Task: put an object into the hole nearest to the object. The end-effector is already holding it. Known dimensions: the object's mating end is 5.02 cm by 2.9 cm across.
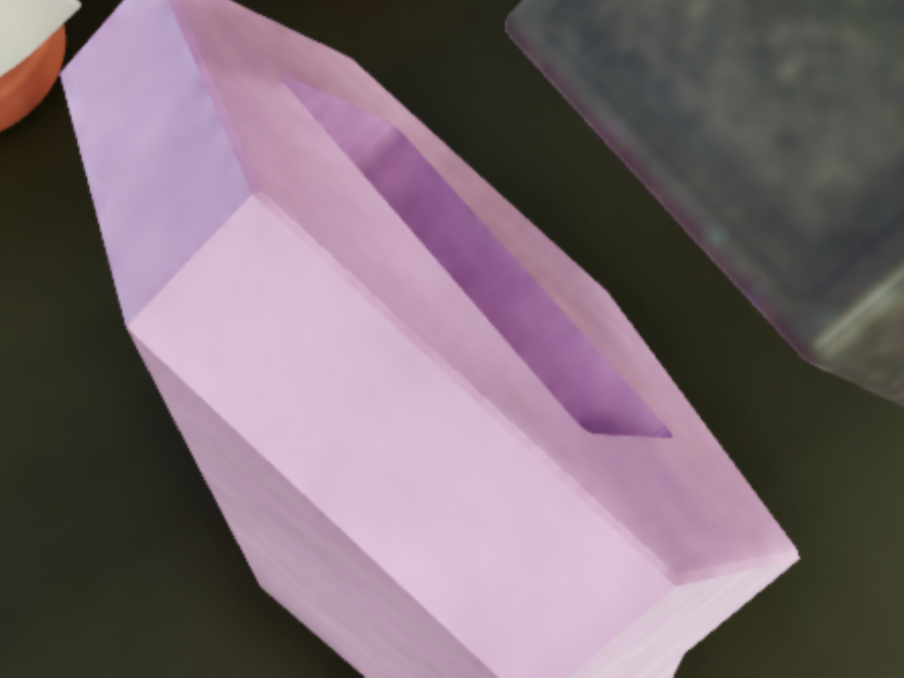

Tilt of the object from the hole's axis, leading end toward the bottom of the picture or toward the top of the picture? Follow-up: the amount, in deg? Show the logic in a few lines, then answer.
Leading end at (700, 216)
20 mm back along its center line: (850, 72)
If it were straight, that would be at (852, 74)
The difference has a component of 3.5 px toward the top of the picture
At about 10.82 px/mm, that's 3.5 / 10.82 = 0.3 mm
Its tail end leans asin(0.3 / 20) = 1° that way, so its leading end points toward the bottom of the picture
Answer: 1 degree down
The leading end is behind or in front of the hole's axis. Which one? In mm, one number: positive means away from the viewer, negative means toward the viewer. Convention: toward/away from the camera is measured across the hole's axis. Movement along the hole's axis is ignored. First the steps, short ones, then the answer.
Leading end at (700, 216), hole at (473, 253)
Gap along the axis ≈ 21.3 mm
Pushed straight in, it lands at (549, 356)
Its miss has a component of 19.6 px toward the viewer
Scale that way ≈ 1.9 px/mm
Offset = 19.6 / 1.9 = 10.3 mm
Answer: -10.3
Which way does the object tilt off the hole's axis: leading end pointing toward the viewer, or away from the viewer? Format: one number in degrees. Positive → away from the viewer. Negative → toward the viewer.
3
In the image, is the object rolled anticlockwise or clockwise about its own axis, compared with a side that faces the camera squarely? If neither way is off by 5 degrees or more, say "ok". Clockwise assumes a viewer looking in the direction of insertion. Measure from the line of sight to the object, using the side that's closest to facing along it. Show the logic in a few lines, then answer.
Across its leading end, its midline runs from (561, 67) to (873, 402)
Square to the camera, that would run from (519, 50) to (899, 399)
So it's rolled about 29° clockwise
Answer: Clockwise
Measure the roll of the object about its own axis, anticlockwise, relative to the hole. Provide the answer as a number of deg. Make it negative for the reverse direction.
-13
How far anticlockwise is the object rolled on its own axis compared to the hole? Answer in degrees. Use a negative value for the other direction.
-13
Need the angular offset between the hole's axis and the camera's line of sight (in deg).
78
